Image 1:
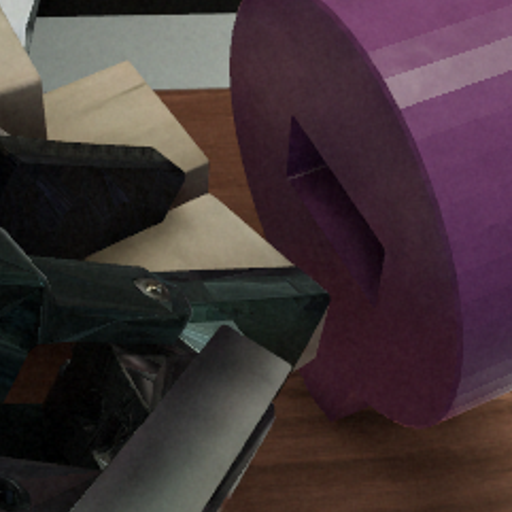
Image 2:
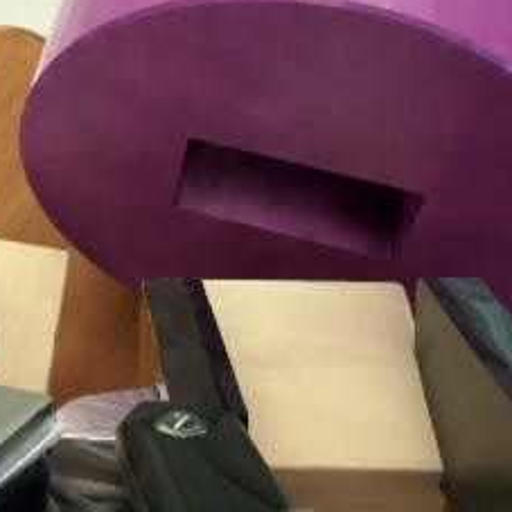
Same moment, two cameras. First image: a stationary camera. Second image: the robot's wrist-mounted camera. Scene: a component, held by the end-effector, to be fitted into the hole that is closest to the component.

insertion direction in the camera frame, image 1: [0.85, -0.35, 0.39]
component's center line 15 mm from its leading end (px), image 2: [298, 406]
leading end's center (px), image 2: [281, 314]
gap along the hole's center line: 13.4 mm
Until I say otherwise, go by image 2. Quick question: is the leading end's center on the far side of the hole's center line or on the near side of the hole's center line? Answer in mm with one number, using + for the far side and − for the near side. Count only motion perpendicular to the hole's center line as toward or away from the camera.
7.7
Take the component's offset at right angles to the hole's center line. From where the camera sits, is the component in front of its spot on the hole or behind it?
behind
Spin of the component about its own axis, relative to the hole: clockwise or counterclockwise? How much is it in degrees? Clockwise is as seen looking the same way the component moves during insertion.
4° counterclockwise
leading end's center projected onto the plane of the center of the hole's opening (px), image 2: [295, 233]
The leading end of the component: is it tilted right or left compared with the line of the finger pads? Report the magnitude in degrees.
0°
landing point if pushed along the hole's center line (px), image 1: [334, 246]
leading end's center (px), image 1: [264, 273]
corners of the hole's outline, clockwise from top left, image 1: [291, 112], [385, 249], [375, 310], [286, 176]
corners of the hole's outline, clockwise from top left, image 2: [188, 137], [427, 194], [393, 261], [171, 205]
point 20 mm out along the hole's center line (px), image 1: [223, 251]
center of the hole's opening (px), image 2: [293, 200]
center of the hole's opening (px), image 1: [333, 211]
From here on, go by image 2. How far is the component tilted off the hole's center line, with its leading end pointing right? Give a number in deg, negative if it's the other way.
-15
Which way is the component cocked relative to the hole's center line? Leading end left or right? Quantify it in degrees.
15° left
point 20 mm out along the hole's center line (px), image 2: [271, 325]
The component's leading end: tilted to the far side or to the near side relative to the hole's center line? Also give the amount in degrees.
9° to the far side
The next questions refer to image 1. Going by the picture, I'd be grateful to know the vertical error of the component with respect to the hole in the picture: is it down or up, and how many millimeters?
Down, 5.6 mm
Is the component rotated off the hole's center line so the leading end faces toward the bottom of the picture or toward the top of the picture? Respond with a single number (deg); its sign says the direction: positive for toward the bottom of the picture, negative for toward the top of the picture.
-6
